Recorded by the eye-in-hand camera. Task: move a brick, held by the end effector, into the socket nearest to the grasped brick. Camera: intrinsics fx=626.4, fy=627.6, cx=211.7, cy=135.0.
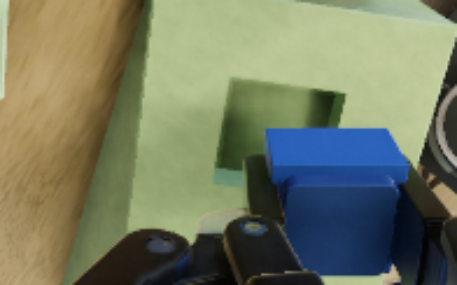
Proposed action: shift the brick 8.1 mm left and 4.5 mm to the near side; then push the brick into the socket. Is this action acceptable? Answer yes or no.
No. Tilt the brick's rear end 5° to the near side, pivoting on its leading end. Turn it 8° clockwise, as seen from its rear end. Then make that move, and push it straight in.
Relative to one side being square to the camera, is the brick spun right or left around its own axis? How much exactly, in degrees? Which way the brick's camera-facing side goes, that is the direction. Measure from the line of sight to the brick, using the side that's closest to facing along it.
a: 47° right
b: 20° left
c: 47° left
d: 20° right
d
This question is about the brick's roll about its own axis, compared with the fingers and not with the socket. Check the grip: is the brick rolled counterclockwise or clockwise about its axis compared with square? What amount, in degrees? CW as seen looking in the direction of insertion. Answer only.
0°
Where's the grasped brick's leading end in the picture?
[321, 180]
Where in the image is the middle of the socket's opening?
[277, 139]
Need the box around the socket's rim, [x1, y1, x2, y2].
[211, 76, 346, 198]
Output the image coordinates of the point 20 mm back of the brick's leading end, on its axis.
[334, 223]
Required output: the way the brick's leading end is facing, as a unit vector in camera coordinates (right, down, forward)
[-0.01, -0.46, 0.89]
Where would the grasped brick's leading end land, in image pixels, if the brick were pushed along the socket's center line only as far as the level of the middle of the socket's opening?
[306, 144]
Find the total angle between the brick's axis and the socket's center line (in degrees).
5°
